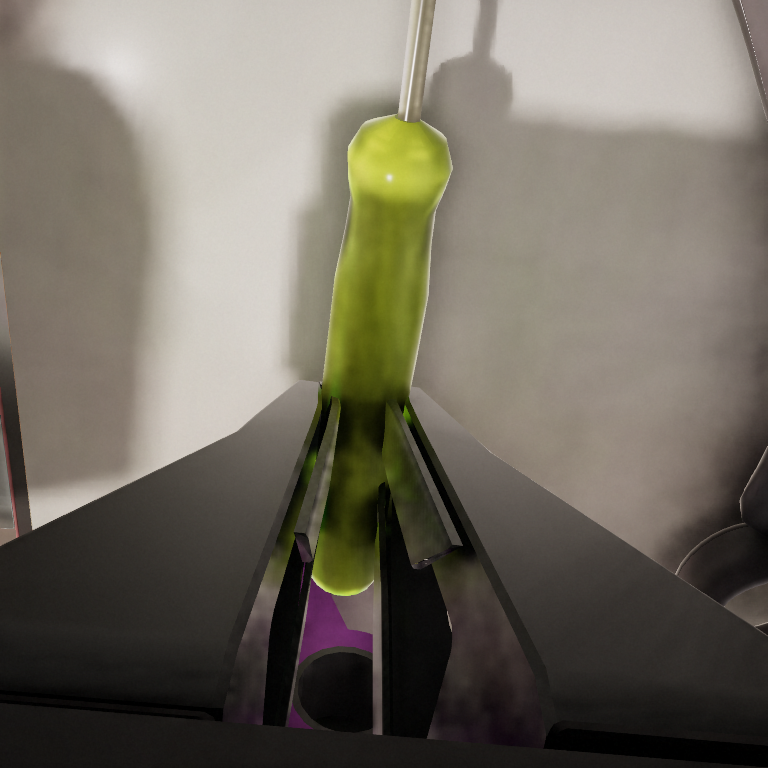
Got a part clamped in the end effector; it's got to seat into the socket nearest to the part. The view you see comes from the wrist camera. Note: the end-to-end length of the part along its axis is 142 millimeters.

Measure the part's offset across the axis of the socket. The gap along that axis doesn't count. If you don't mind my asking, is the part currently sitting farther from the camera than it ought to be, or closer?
farther

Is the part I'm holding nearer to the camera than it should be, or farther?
It's farther than it should be.

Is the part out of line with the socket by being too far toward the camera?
No

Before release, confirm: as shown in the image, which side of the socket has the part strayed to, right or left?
Left
